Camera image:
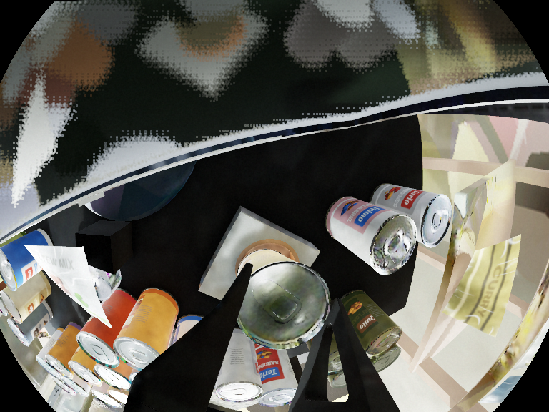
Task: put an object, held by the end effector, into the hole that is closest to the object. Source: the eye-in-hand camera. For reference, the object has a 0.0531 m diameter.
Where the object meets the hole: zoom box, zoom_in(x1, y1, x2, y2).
zoom_in(190, 210, 390, 410)
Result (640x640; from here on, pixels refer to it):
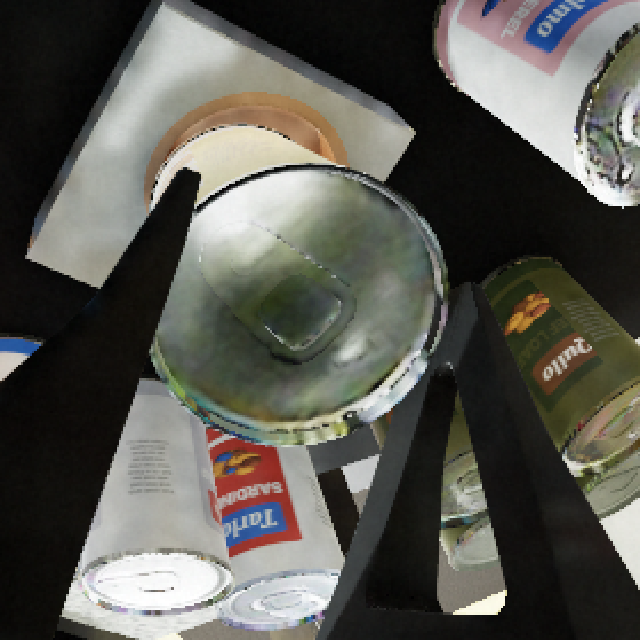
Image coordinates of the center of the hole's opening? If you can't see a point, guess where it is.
x=249, y=189
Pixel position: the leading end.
x=239, y=212
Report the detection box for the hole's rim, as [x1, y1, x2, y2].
[157, 105, 336, 263]
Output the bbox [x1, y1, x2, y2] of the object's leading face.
[149, 123, 327, 296]
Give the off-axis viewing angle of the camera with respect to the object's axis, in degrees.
13.9 deg
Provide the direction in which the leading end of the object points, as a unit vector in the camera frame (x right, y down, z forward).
[-0.17, 0.13, 0.98]
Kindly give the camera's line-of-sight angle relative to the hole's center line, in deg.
30.7 deg
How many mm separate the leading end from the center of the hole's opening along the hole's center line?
10 mm
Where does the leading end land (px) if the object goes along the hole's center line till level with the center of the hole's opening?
x=234, y=195
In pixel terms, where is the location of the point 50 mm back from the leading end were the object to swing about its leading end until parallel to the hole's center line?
x=272, y=319
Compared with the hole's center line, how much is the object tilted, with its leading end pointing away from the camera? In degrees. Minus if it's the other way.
18.7
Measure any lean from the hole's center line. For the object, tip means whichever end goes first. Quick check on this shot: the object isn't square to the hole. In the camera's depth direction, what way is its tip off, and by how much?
Away from the camera, 18.7°
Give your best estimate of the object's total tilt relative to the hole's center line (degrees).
19.1 deg
